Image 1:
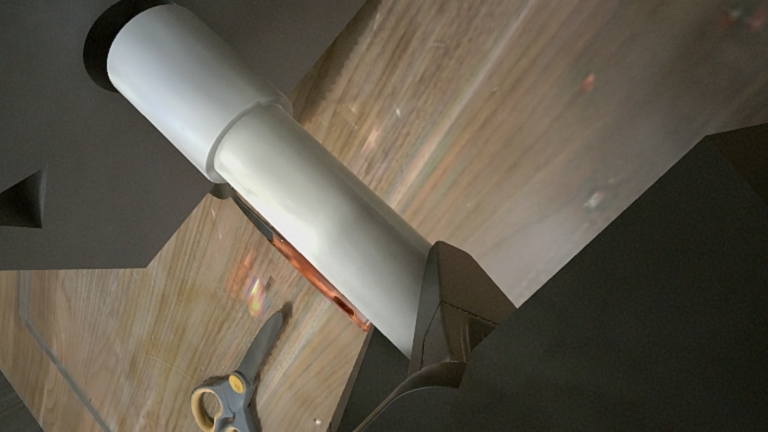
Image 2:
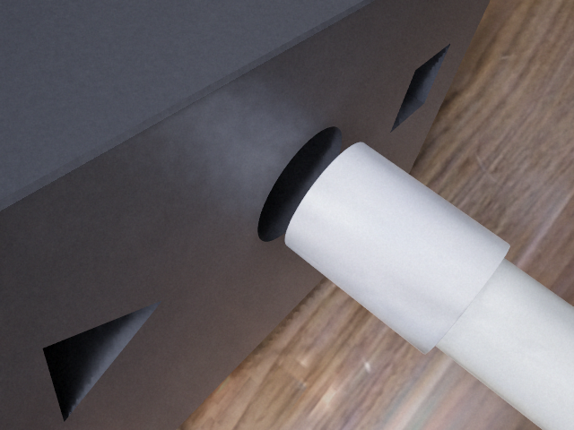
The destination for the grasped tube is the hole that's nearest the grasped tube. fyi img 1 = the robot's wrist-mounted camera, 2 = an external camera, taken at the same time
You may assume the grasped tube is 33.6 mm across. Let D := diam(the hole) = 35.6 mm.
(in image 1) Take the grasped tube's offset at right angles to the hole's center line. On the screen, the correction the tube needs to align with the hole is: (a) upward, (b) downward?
(b) downward
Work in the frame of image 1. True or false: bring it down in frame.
True
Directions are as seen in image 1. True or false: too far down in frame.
False
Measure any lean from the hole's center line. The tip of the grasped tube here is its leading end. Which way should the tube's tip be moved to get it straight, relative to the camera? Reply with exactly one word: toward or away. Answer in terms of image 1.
away
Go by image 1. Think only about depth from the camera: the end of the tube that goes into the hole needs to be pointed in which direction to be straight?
Away from the camera
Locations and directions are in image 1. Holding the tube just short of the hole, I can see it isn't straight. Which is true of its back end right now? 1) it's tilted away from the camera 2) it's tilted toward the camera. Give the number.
1
